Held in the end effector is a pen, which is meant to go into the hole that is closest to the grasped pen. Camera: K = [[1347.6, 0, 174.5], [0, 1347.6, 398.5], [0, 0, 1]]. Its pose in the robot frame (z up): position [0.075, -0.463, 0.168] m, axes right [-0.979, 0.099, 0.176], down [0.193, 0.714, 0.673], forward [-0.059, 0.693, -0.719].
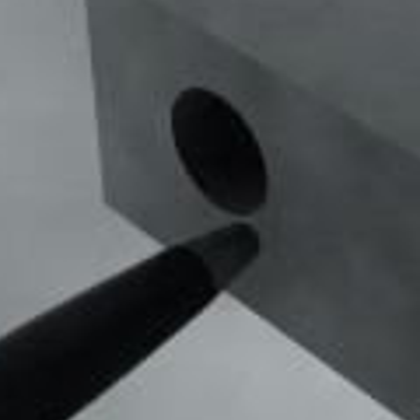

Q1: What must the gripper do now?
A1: Move the pen 8 mm up in the image. Then push it straight in.
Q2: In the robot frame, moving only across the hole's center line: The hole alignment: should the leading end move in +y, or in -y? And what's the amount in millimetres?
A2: -y, 5 mm
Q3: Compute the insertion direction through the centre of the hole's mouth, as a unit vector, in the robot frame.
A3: [-0.85, 0.00, -0.53]
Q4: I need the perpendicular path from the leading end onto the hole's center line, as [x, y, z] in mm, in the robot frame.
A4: [3.0, -5.1, -4.8]
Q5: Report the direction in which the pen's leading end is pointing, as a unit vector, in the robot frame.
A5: [-0.85, -0.01, -0.52]
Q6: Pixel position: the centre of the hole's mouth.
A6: x=218, y=153
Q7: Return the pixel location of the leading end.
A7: x=250, y=236
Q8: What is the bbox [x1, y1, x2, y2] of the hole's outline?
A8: [171, 87, 267, 216]
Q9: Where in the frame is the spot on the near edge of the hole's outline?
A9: x=251, y=130
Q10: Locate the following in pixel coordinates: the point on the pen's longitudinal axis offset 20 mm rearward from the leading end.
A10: x=72, y=353
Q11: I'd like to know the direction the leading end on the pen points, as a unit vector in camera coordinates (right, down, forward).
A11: [0.74, -0.52, 0.42]
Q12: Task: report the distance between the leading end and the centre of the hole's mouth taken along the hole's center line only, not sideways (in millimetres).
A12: 2 mm
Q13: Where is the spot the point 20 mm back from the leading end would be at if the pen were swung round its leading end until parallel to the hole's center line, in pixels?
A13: x=72, y=352
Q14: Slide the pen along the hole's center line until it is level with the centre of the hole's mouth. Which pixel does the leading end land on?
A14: x=266, y=225
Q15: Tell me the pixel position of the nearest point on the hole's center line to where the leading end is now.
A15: x=201, y=163
